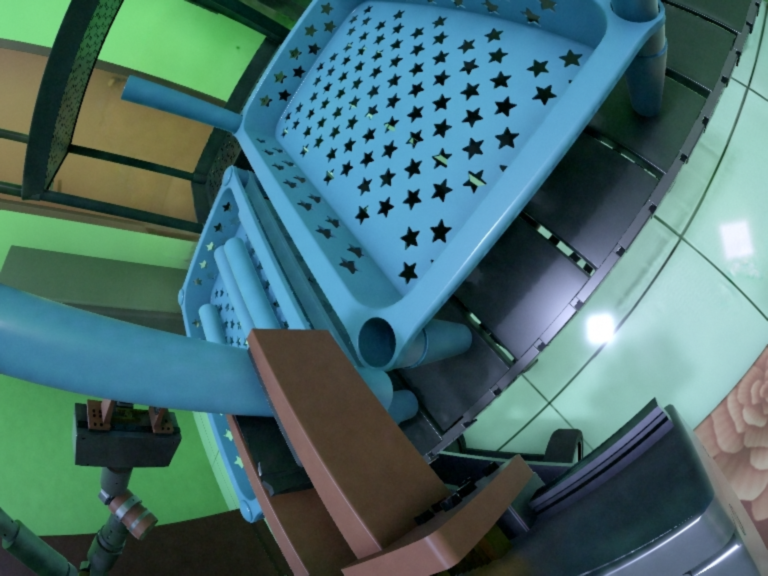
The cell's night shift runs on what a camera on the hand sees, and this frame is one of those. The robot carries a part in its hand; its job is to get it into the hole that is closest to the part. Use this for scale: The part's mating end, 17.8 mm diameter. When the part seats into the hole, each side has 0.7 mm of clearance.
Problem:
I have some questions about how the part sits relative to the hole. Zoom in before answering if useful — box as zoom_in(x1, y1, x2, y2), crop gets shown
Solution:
zoom_in(210, 260, 460, 510)
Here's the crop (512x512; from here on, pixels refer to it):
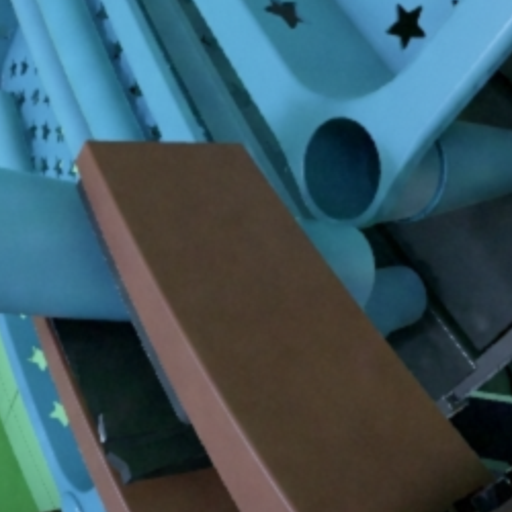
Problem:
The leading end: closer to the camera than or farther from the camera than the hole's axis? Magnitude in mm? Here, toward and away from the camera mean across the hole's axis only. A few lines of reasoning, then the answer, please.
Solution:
Leading end at [345, 272], hole at [339, 169]
Gap along the axis ≈ 3.7 mm
Pushed straight in, it lands at [358, 269]
Its miss has a component of 6.8 px closer to the camera
Scale that way ≈ 4.05 px/mm
Offset = 6.8 / 4.05 = 1.7 mm
=> Closer, 1.7 mm
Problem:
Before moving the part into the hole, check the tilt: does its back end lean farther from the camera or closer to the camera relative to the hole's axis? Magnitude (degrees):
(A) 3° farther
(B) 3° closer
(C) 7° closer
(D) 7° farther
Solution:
D
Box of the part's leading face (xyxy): [314, 224, 378, 320]
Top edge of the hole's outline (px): [332, 118]
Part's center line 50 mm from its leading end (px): [74, 250]
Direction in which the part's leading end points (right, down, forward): [0.74, 0.23, 0.63]
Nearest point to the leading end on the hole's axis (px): [325, 169]
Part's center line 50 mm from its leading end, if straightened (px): [93, 314]
